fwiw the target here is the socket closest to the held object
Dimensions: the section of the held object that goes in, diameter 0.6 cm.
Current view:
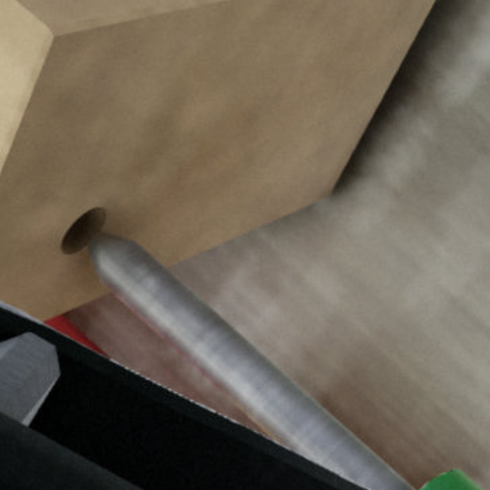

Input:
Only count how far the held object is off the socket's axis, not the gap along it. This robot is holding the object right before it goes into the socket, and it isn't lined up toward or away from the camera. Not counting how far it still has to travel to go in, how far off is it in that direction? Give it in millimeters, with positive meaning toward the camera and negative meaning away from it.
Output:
-3 mm
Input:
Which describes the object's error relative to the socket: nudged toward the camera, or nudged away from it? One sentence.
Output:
It's nudged away from the camera.
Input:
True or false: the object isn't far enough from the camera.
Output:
False
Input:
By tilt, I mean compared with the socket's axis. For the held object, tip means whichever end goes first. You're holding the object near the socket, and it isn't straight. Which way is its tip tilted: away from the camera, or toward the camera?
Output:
away
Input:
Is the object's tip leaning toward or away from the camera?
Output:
It's leaning away from the camera.
